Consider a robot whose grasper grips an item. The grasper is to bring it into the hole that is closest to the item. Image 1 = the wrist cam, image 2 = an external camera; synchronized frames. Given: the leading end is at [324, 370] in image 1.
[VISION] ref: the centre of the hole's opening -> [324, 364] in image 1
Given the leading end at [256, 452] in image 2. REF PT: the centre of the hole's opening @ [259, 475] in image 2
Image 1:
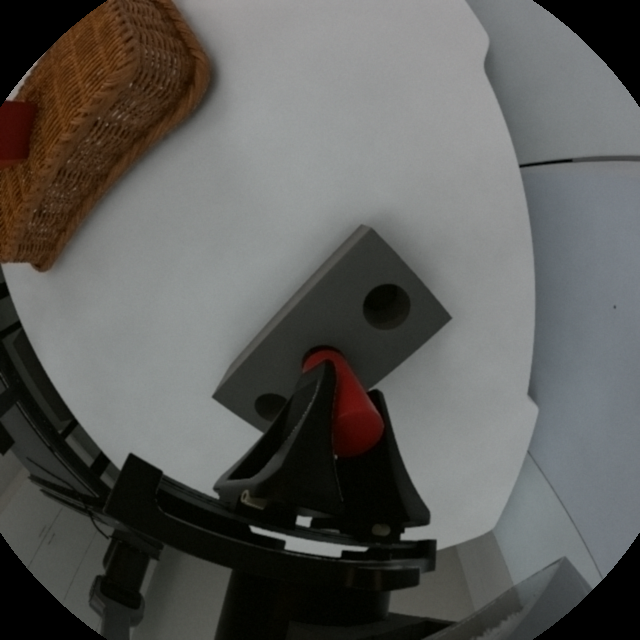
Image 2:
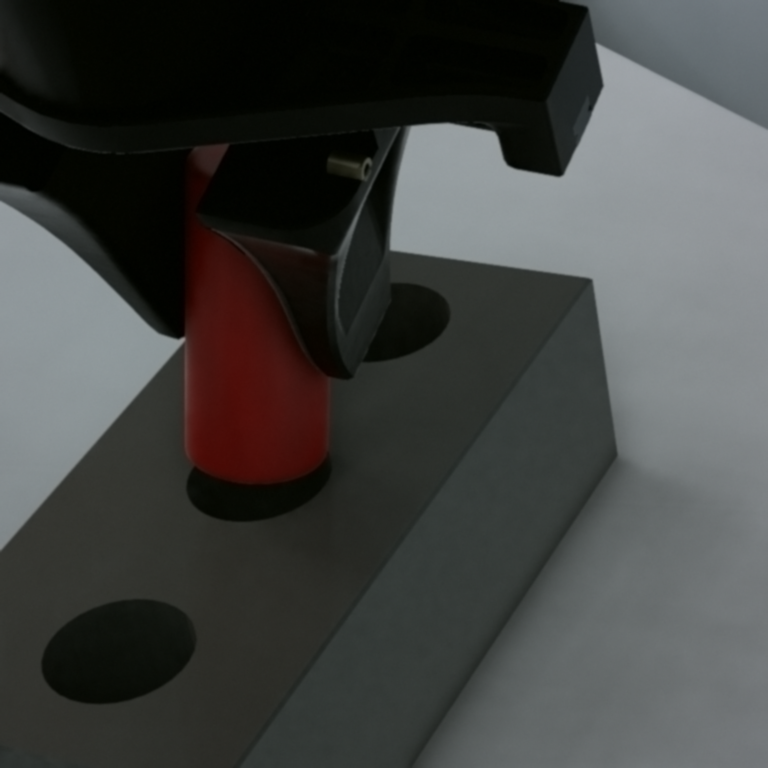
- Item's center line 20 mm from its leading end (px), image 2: [257, 357]
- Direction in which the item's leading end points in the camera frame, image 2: [-0.03, 0.89, 0.45]

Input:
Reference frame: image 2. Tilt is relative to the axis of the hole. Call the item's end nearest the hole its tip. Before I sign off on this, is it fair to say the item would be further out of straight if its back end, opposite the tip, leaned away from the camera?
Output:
Yes

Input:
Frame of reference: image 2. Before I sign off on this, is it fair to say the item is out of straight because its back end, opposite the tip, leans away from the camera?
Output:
Yes
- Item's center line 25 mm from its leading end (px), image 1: [334, 392]
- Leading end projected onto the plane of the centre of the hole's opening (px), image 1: [324, 365]
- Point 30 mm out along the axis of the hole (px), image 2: [229, 347]
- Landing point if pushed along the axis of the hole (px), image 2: [261, 475]
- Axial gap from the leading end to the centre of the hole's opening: 5 mm

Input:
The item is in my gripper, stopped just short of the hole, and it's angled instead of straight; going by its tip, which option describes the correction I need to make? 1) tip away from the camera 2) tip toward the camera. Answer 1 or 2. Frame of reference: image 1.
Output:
2

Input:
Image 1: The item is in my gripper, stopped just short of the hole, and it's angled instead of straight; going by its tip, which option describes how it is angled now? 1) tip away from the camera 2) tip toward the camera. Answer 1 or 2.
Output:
1
